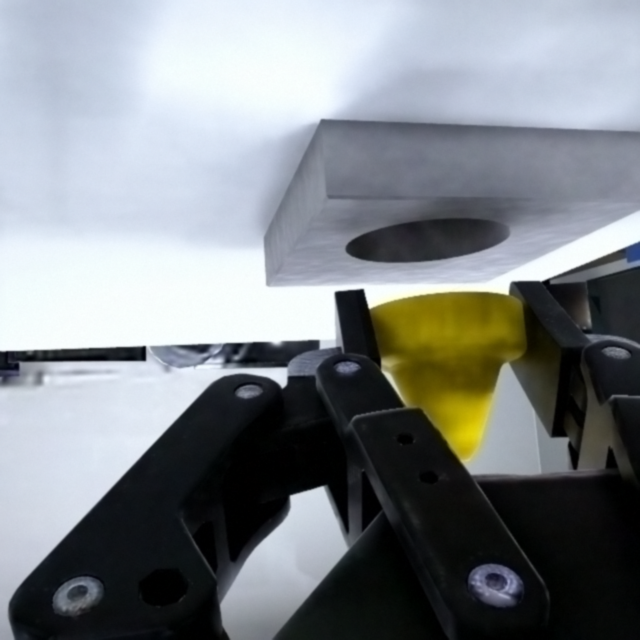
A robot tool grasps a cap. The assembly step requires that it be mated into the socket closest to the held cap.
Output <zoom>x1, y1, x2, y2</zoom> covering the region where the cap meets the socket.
<zoom>280, 170, 620, 510</zoom>
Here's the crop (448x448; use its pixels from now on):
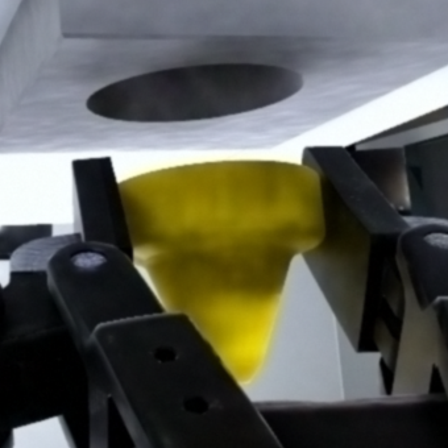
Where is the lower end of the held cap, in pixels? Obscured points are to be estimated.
(210,187)
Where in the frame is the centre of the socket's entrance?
(193,96)
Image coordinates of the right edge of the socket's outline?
(303,84)
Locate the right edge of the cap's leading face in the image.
(318,178)
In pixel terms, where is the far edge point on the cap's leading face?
(212,209)
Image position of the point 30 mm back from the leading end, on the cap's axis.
(225,353)
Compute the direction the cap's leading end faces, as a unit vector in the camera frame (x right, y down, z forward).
[-0.05, -0.97, 0.23]
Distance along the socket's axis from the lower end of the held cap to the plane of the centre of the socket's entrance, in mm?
17.4 mm
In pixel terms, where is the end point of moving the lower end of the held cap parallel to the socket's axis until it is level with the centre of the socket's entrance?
(202,95)
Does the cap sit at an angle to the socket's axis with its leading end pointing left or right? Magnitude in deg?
0.0°
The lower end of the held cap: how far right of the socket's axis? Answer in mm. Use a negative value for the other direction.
1.7
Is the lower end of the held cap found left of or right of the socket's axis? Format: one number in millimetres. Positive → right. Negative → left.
1.7
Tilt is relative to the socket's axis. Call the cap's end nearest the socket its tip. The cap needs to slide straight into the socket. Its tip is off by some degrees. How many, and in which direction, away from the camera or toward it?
4.6 degrees, away from the camera.
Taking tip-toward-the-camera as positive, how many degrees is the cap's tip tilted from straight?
-4.6 degrees
